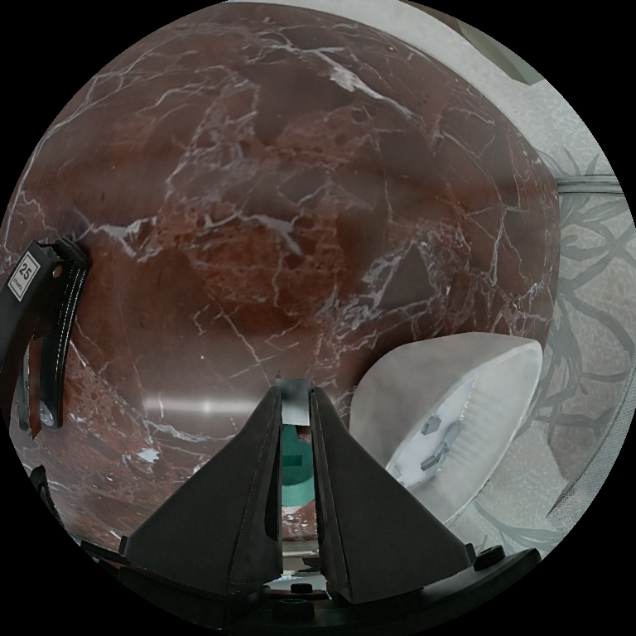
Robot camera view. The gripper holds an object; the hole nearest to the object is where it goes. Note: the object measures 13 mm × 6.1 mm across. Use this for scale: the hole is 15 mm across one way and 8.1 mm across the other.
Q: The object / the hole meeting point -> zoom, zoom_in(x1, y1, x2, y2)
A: zoom_in(200, 290, 390, 480)
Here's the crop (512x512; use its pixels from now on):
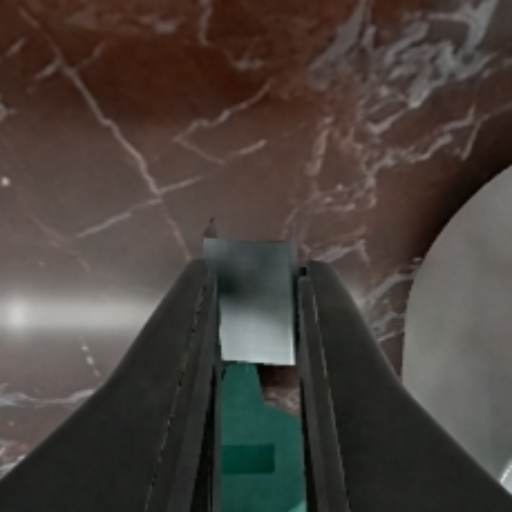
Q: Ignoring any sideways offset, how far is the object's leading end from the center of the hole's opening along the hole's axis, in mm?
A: 34 mm
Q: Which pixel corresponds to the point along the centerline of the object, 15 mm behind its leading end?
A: (253, 276)
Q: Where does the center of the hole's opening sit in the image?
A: (237, 459)
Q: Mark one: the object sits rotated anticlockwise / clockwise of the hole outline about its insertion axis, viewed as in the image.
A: clockwise
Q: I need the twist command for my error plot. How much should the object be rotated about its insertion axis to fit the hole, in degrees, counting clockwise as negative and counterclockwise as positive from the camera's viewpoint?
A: 10°
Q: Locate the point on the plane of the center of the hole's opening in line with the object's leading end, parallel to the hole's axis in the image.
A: (274, 475)
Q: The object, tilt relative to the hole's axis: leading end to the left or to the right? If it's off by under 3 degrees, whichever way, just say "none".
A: none
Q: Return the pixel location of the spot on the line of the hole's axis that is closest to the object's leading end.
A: (215, 334)
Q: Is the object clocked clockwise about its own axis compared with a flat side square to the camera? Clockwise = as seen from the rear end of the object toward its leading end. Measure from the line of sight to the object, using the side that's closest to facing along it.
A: yes
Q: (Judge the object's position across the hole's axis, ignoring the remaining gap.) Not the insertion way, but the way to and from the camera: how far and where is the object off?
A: 5 mm too close to the camera
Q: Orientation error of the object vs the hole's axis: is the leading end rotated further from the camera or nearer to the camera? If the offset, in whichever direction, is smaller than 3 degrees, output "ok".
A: ok
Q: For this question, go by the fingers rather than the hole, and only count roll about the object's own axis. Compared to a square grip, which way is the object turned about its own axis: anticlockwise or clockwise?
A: clockwise
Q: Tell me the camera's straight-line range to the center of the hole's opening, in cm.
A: 13.1 cm
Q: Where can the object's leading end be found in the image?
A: (259, 350)
